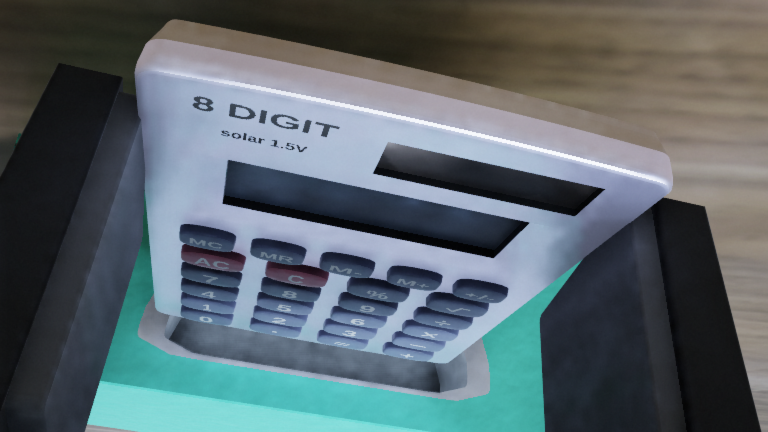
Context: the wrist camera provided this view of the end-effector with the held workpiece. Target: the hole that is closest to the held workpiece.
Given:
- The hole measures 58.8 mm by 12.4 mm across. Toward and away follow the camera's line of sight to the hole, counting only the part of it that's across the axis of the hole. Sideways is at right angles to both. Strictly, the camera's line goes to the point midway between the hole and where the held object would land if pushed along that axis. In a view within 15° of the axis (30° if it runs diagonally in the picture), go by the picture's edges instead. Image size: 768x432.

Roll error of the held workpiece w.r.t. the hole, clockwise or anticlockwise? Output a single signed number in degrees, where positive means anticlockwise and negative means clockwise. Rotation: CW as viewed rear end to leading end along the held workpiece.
-1
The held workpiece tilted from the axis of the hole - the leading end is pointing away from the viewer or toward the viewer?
away
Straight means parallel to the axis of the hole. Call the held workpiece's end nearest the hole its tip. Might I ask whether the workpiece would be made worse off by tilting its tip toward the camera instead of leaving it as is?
No
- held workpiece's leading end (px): (306, 325)
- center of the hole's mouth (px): (322, 342)
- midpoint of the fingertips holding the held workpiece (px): (370, 220)
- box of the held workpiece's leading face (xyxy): [168, 296, 436, 364]
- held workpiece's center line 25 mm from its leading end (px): (326, 285)
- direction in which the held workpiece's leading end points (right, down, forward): [-0.22, 0.37, 0.90]
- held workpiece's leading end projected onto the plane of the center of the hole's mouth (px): (302, 332)
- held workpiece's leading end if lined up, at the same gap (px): (326, 335)
